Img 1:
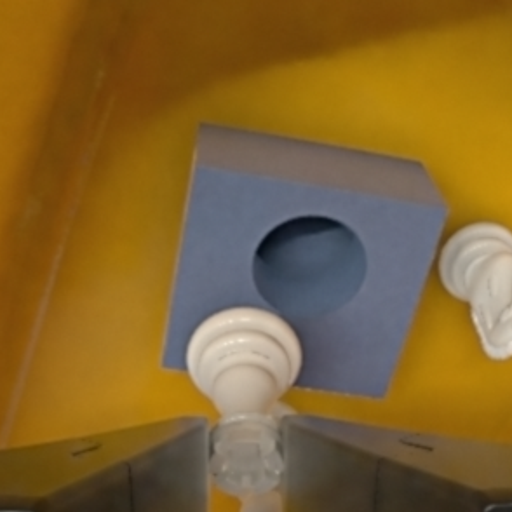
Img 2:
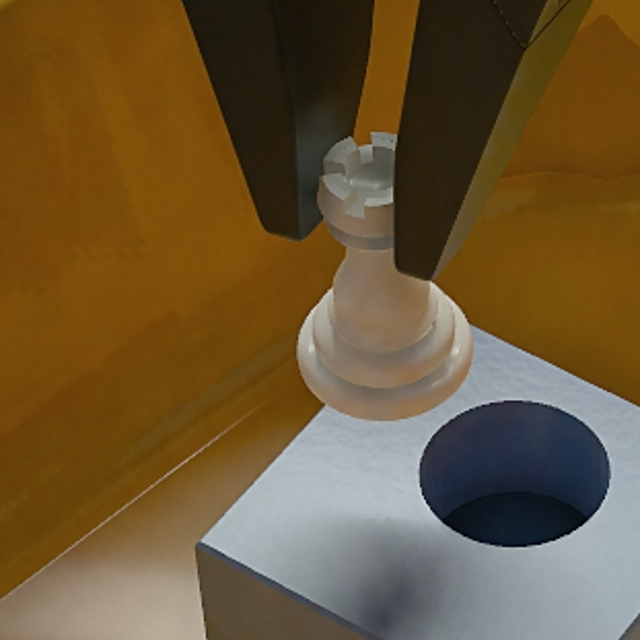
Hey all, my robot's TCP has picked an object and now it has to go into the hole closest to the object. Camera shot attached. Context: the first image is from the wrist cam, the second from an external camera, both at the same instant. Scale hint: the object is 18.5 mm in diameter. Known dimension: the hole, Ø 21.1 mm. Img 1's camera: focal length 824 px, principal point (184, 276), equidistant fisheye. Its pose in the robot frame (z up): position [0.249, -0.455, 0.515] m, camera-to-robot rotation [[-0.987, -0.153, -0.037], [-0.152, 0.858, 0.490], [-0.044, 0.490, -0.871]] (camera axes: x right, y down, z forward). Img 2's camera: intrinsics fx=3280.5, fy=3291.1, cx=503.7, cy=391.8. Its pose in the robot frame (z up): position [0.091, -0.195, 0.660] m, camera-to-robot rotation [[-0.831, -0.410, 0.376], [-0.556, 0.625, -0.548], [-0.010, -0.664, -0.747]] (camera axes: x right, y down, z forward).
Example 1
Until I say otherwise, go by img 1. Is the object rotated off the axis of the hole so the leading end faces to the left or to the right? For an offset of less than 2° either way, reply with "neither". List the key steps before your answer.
Leading end at (243, 352)
20 mm back along its center line: (245, 431)
If it were straight, that would be at (246, 430)
The difference has a component of 0.9 px to the left
At about 6.9 px/mm, that's 0.9 / 6.9 = 0.1 mm
Its tail end leans asin(0.1 / 20) = 0° that way
=> neither
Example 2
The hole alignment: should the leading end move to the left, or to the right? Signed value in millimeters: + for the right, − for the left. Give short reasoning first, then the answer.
Leading end at (243, 352), hole at (309, 267)
Gap along the axis ≈ 18.8 mm
Pushed straight in, it lands at (242, 294)
Its miss has a component of 70.1 px to the left
Scale that way ≈ 5.48 px/mm
Offset = 70.1 / 5.48 = 12.8 mm
=> 12.8
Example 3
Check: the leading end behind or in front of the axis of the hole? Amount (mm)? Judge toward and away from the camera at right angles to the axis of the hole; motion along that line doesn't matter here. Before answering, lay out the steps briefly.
Img 1: leading end at (243, 352), hole at (309, 267)
Img 2: leading end at (386, 360), hole at (514, 472)
Let g be the gap along the axis, d the offset away from img 1's camera, and s the offset to the right in img 1
s ≈ -12.8 mm
In img 1 it looks 11.7 mm out along the axis: 0.49 g + 0.87 d + 0.08 s = 11.7
In img 2 it looks 12.0 mm out along the axis: 0.65 g - 0.73 d - 0.22 s = 12.0
Solving: g = 18.7 mm, d = 4.1 mm
=> Behind, 4.1 mm
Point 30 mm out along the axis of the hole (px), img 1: (326, 364)
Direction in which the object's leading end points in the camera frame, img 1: [0.05, -0.49, 0.87]
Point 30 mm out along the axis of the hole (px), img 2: (512, 284)
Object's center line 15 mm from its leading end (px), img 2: (379, 261)
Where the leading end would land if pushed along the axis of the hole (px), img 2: (392, 475)
